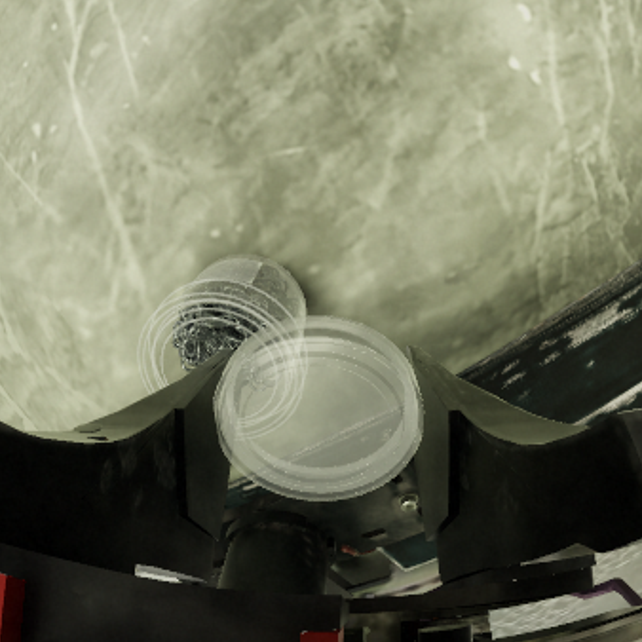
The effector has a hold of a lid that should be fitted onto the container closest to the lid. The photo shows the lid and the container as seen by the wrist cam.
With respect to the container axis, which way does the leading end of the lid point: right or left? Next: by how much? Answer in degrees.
Left, 0.5°
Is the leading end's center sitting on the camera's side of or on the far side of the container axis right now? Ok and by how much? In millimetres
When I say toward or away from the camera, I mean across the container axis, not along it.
Camera's side, 11 mm
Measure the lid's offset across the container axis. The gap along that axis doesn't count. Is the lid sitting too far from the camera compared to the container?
No
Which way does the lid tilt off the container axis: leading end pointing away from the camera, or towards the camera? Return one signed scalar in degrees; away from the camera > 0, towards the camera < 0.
0.5
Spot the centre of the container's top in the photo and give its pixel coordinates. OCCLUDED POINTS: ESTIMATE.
(216, 374)
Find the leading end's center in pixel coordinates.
(318, 405)
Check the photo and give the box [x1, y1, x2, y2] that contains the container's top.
[150, 308, 287, 429]
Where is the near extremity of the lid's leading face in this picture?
(350, 318)
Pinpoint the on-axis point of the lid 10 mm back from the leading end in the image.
(317, 426)
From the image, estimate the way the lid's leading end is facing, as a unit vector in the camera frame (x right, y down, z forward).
[0.05, -0.39, 0.92]
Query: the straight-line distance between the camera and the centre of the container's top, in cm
15.1 cm
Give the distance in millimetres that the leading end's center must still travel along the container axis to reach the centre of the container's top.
17 mm
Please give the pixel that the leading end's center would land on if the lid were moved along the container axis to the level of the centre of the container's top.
(321, 375)
